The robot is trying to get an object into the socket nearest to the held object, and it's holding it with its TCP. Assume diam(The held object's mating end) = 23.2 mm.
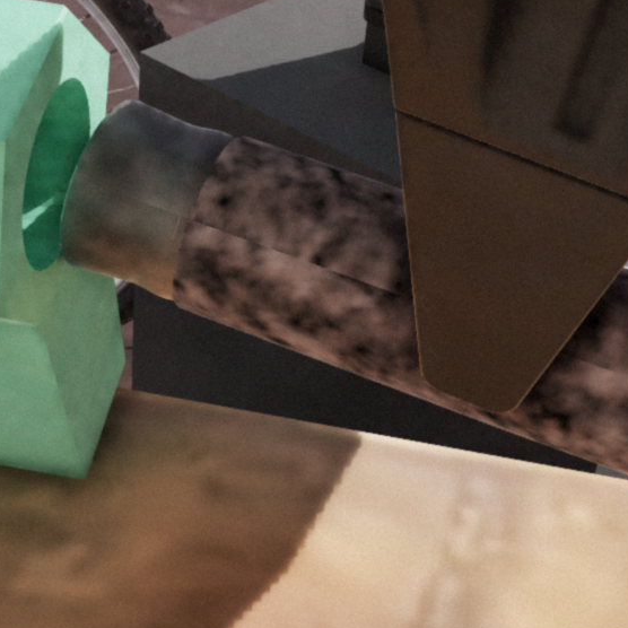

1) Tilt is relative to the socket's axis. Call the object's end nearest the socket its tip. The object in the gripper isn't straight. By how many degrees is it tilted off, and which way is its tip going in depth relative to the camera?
3°, tip away from the camera
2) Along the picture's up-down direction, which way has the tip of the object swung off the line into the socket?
Upward
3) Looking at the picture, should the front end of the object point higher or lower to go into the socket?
lower
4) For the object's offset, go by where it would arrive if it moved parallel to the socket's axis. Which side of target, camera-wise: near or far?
Far.
